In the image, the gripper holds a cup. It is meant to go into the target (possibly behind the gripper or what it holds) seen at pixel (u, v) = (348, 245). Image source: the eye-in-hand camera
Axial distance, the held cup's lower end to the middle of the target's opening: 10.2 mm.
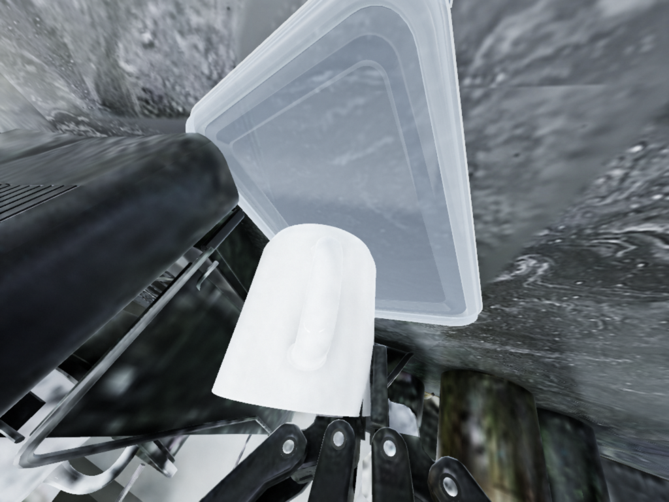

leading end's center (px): (322, 252)
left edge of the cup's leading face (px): (273, 241)
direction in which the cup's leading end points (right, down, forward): [0.12, -0.85, 0.51]
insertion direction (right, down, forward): [0.34, -0.74, 0.58]
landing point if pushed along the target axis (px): (327, 242)
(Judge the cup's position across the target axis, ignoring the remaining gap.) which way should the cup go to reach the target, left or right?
right
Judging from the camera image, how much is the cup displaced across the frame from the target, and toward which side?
15 mm toward the left
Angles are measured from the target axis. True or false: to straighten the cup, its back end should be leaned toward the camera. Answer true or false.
true
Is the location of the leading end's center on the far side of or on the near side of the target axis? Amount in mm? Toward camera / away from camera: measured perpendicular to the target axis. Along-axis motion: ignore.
far side, 8 mm
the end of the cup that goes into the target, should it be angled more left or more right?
right
